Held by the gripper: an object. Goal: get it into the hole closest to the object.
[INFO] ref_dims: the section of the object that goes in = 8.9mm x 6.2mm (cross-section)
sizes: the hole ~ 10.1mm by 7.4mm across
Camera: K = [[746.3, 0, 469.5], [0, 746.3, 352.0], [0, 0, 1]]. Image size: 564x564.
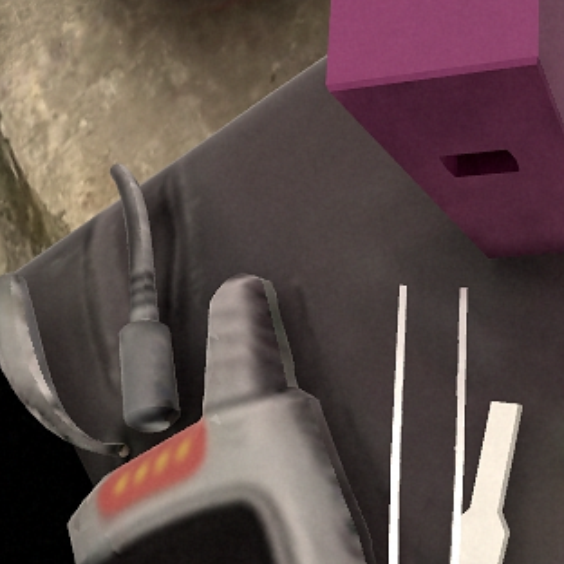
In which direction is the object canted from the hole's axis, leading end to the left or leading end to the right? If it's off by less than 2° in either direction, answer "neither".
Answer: neither

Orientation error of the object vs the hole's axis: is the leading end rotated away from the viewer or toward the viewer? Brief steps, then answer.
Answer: If it were straight, the object would be seen about 76° from end-on
It's seen about 63° from end-on
Its back end leans 76 - 63 = 13° toward the viewer, so its leading end points away from the viewer
=> away

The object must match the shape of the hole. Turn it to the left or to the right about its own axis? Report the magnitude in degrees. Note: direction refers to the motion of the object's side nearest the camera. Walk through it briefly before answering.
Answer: Across its leading end, its midline runs from [399, 287] to [466, 289]
Matched to the hole, that would run from [402, 292] to [465, 284]
So it's rolled about 20° to the right
=> left, 20°

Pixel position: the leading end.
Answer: [433, 288]

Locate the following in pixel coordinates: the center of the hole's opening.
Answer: [480, 164]

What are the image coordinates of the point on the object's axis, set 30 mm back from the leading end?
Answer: [425, 515]

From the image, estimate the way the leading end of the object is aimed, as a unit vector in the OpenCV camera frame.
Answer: [0.01, -0.92, 0.38]

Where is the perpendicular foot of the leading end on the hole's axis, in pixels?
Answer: [477, 289]

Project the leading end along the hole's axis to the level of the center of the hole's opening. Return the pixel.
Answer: [437, 163]
